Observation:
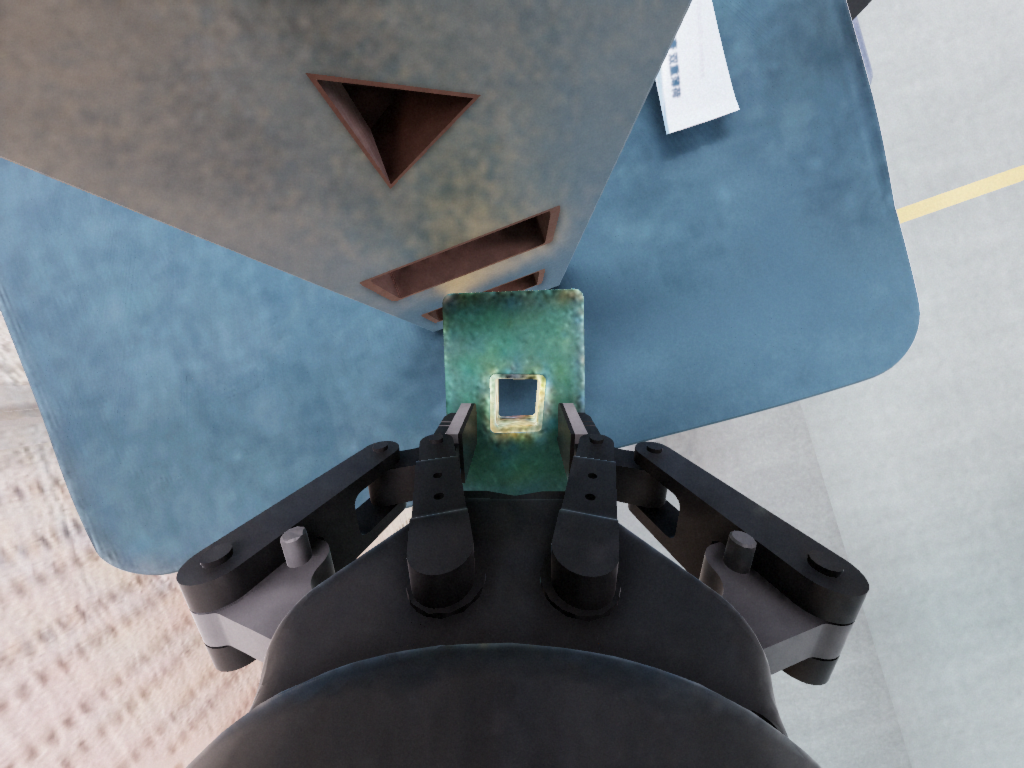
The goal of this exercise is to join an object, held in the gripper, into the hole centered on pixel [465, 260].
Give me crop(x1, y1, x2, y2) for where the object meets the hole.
crop(300, 130, 720, 550)
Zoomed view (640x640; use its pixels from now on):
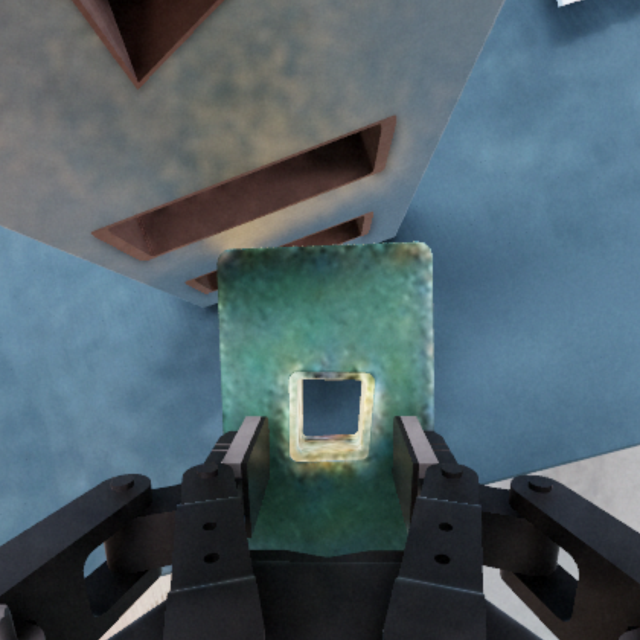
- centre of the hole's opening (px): [252, 198]
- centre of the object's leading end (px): [325, 249]
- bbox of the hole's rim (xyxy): [104, 122, 383, 256]
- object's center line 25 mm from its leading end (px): [327, 322]
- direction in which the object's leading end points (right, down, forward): [-0.02, -0.99, -0.14]
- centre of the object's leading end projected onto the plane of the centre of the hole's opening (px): [312, 215]
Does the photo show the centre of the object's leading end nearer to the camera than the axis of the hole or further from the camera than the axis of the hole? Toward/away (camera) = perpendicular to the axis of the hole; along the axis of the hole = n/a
further
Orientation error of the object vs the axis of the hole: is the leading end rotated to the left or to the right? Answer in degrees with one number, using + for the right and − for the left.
19
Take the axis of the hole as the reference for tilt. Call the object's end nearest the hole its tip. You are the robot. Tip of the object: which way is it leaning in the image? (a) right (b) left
a
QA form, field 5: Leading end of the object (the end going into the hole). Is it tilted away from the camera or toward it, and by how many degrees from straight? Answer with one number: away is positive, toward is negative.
-5°
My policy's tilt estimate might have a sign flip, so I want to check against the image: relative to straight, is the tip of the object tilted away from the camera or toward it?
The tip is tilted toward the camera.
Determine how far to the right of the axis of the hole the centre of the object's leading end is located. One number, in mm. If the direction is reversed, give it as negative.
15.5
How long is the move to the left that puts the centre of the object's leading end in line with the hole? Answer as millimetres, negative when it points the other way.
15.5
